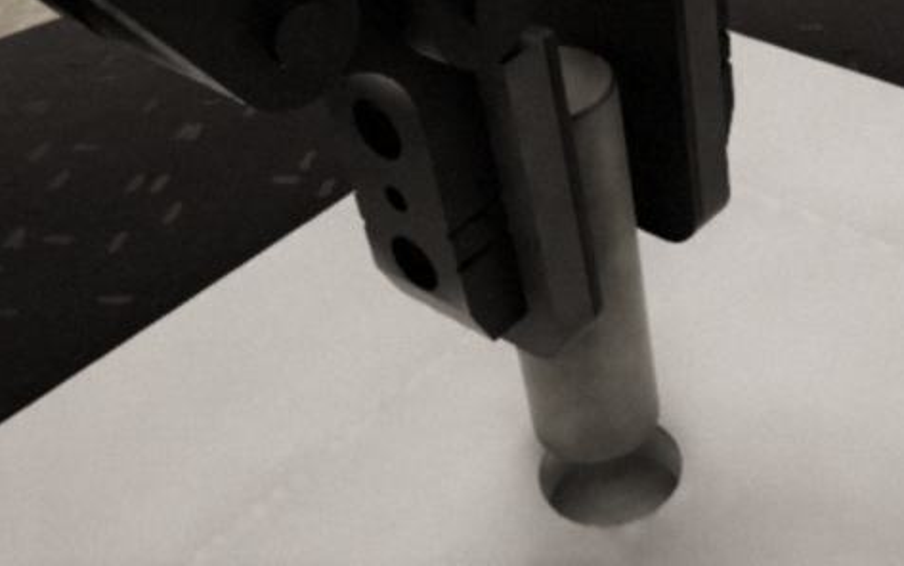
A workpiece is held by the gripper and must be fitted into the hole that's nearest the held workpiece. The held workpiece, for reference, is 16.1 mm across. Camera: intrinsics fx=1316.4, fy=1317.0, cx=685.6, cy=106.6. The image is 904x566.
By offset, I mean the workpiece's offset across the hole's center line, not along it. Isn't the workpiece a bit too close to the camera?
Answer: No

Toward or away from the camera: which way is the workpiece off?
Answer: Away from the camera

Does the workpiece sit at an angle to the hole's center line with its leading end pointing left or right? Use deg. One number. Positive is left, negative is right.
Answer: -1

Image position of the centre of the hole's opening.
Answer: [610, 467]

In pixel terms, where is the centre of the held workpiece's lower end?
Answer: [596, 415]

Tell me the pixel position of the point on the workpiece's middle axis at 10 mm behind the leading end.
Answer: [586, 357]

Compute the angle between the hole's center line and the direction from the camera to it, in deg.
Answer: 42 degrees

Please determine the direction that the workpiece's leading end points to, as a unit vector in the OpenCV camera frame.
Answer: [0.08, 0.83, 0.55]

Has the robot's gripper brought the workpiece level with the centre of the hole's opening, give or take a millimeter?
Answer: yes

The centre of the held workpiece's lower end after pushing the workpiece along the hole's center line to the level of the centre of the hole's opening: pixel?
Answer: [597, 418]
